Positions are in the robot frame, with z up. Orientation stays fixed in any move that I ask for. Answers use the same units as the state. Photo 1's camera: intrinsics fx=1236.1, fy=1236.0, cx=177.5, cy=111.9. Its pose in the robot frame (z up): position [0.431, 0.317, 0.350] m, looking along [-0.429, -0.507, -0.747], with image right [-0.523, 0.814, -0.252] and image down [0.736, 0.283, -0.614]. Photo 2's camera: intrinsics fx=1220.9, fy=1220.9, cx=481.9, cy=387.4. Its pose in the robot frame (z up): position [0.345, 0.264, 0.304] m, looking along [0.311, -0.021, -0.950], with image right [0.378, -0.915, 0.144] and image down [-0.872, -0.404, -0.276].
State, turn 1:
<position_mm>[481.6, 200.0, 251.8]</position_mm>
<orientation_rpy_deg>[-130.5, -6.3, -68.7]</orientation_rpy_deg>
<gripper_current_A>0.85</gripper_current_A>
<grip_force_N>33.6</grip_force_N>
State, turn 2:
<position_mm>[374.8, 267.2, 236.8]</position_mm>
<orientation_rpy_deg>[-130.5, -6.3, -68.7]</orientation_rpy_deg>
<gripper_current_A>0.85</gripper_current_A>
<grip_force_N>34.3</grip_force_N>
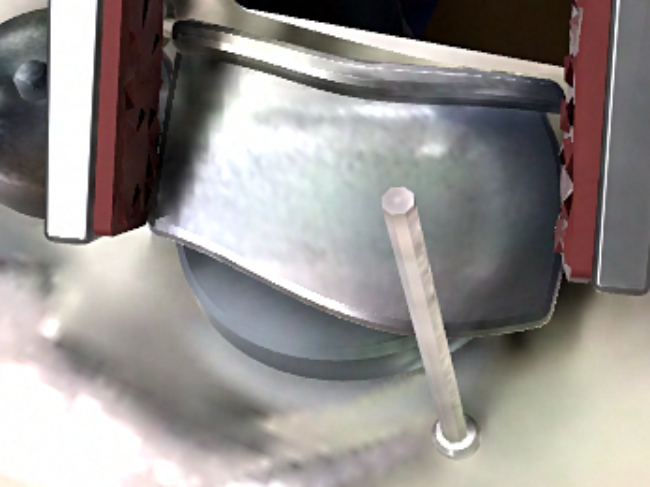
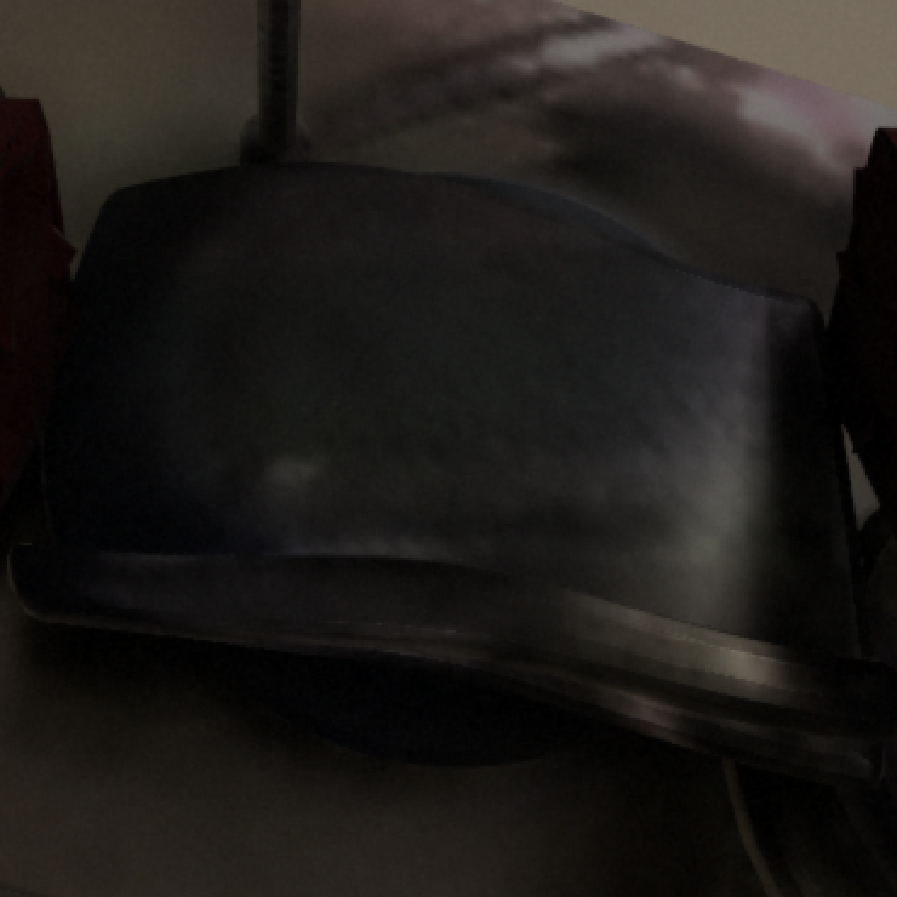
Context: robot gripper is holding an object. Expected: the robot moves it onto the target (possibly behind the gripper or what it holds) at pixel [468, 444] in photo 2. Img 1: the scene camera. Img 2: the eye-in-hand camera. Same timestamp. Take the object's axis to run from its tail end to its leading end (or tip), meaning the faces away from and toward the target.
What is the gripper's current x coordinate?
374.8 mm
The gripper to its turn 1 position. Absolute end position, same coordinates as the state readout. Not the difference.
[481.6, 200.0, 251.8]
